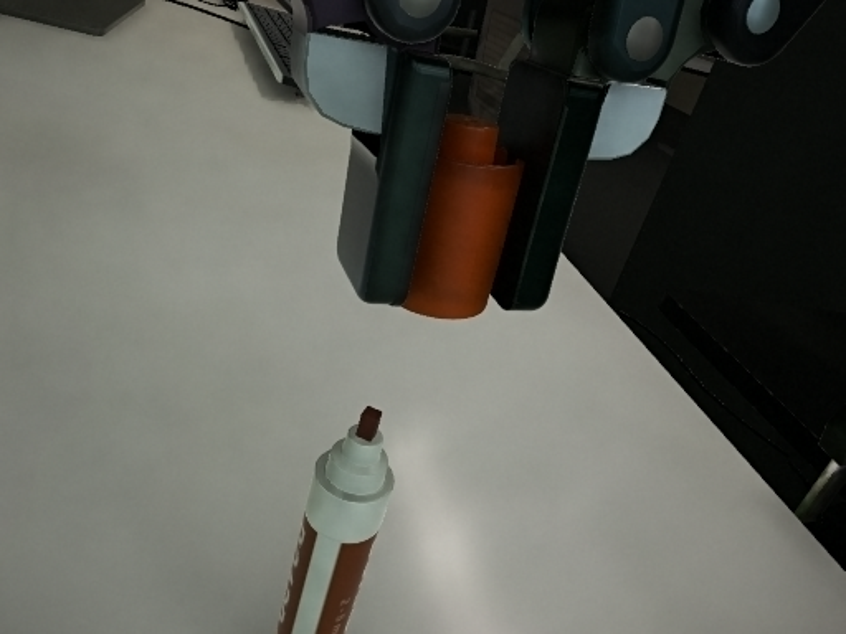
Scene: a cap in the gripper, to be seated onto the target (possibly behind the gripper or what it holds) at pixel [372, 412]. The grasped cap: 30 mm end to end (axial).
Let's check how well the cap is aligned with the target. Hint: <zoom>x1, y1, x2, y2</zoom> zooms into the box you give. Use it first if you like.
<zoom>180, 150, 630, 600</zoom>
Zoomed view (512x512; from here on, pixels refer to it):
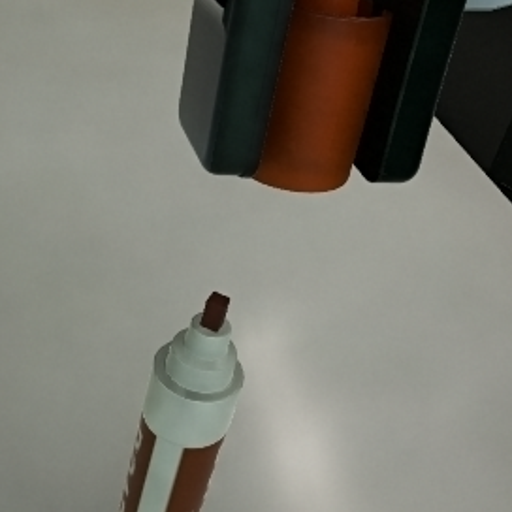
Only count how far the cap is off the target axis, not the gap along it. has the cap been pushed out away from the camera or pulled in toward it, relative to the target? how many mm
pulled in toward the camera, 9.0 mm
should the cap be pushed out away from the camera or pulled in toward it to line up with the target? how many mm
pushed out away from the camera, 9.0 mm
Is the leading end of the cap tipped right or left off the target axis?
right
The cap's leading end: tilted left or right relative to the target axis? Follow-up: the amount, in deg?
5° right
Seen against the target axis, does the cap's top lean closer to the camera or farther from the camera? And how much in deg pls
2° farther
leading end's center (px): (289, 166)
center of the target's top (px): (218, 298)
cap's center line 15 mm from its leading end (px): (308, 72)
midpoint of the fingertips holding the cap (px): (293, 154)
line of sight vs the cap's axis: 66°
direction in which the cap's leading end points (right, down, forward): [-0.17, 0.89, 0.43]
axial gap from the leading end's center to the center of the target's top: 34.0 mm
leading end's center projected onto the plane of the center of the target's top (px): (237, 336)
